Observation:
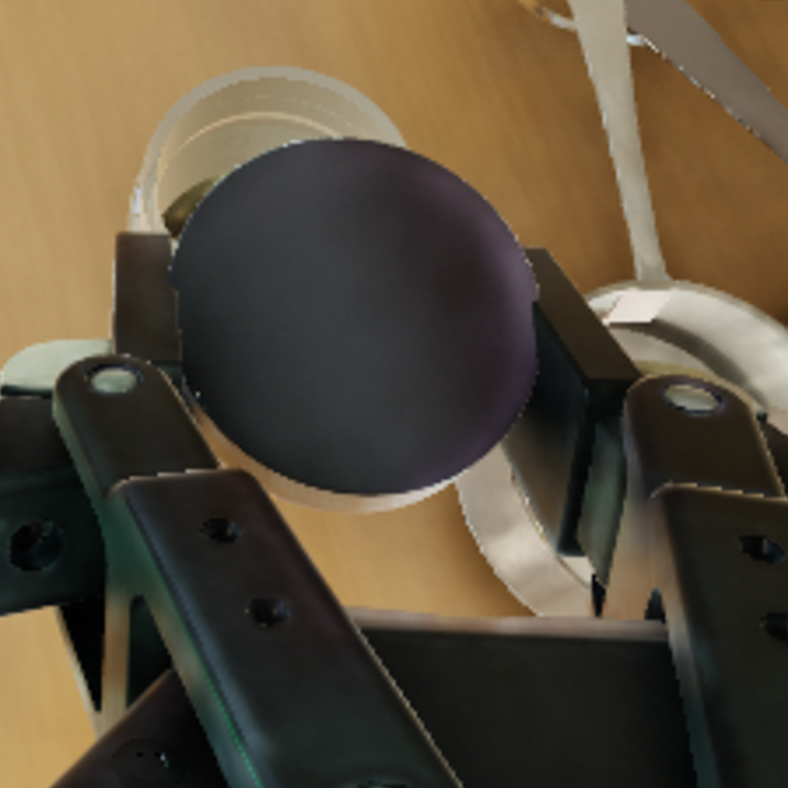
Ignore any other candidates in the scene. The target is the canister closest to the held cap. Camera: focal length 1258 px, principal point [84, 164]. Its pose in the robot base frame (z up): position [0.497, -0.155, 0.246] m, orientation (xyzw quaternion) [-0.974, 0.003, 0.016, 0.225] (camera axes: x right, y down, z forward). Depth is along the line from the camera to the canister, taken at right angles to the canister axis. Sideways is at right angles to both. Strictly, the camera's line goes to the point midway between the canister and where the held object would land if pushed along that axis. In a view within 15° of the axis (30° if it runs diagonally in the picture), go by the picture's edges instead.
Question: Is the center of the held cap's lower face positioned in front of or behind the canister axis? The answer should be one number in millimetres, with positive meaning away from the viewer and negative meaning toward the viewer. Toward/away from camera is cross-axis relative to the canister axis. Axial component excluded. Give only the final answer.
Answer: -20.8
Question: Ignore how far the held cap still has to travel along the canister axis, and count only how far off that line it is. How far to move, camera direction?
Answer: 20.8 mm away from the camera.
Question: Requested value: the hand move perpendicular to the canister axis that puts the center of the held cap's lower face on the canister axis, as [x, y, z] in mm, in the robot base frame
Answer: [-4.8, 24.2, 0.0]
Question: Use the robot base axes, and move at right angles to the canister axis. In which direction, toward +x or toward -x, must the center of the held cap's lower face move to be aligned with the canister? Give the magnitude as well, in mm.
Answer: 4.8 mm -x
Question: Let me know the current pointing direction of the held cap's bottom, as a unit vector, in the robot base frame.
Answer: [-0.02, 0.02, -1.00]
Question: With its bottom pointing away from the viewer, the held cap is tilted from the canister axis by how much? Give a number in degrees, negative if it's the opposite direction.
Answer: 0.8
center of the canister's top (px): [279, 184]
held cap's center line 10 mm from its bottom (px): [351, 308]
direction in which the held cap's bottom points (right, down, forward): [0.01, 0.42, 0.91]
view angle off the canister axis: 26.0 degrees
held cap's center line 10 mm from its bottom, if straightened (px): [349, 307]
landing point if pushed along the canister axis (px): [328, 351]
